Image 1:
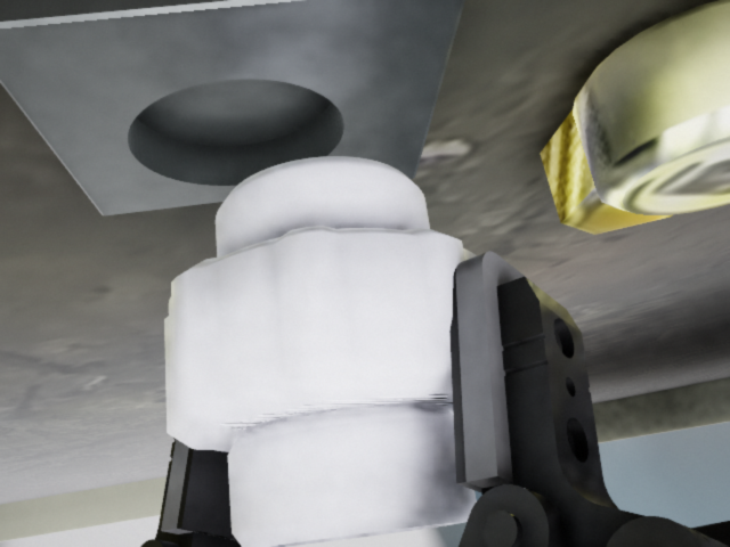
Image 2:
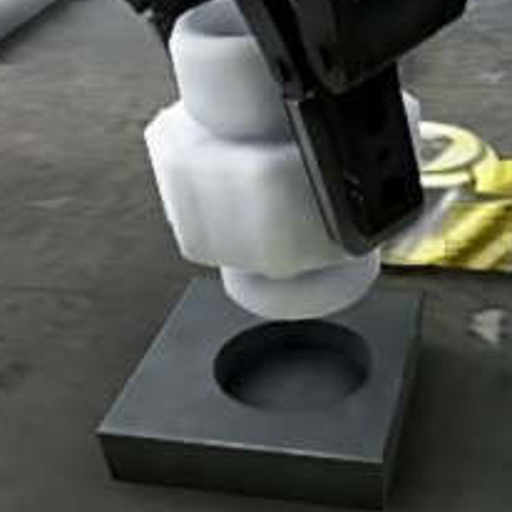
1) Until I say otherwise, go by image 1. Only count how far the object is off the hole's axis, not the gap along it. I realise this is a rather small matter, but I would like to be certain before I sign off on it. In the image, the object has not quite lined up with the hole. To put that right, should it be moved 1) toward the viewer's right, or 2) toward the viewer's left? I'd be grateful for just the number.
2

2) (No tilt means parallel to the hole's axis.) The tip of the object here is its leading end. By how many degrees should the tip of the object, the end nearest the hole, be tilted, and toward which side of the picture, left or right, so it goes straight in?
2.2° to the left

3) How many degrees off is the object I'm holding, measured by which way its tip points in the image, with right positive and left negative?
2.2°

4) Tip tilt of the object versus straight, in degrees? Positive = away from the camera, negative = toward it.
+3.6°

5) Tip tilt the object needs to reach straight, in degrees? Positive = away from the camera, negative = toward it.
-3.6°
